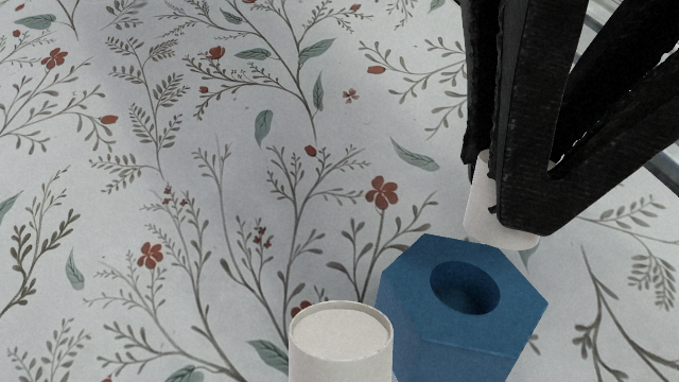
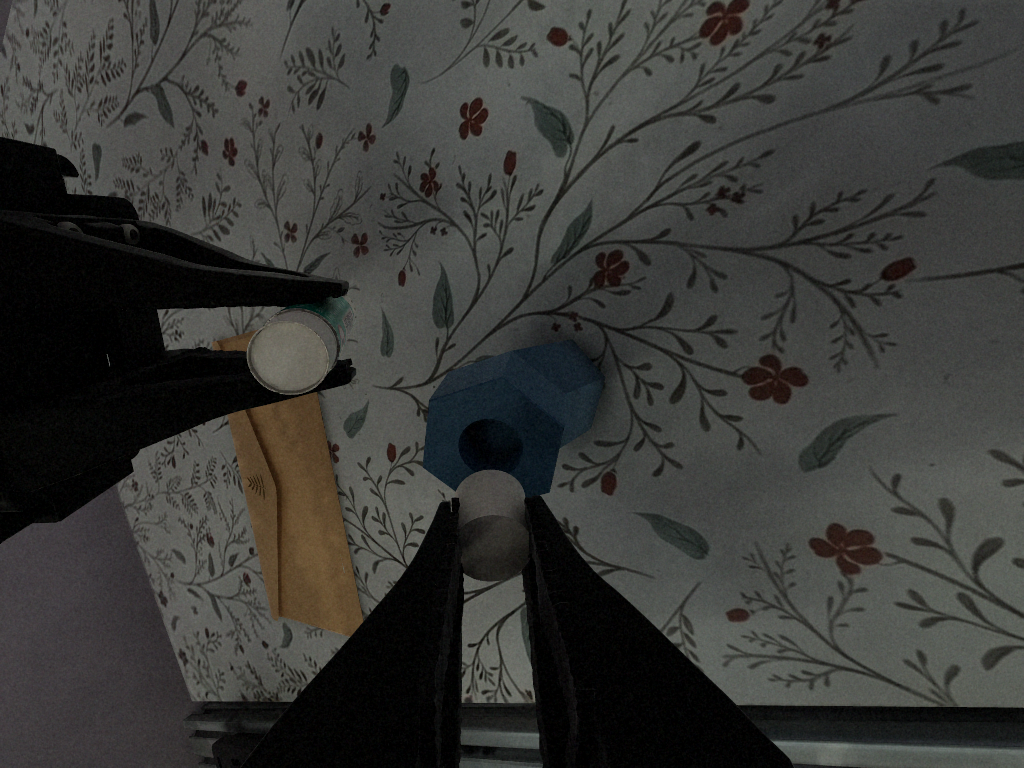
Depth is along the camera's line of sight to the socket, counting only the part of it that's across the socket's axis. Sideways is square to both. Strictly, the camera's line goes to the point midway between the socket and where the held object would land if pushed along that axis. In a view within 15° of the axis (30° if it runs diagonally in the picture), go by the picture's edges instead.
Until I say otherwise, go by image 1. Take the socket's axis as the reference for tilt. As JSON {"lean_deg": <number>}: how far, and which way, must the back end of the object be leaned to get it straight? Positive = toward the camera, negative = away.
{"lean_deg": 9}
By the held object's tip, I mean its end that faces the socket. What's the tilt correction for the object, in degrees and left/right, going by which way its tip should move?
6° left
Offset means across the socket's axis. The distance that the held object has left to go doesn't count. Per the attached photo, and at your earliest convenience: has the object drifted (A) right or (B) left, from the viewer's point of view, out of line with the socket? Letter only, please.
A
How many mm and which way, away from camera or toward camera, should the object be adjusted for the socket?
5 mm toward the camera.
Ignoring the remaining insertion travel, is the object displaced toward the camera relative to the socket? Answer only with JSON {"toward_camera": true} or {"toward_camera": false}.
{"toward_camera": false}
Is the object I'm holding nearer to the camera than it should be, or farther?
It's farther than it should be.
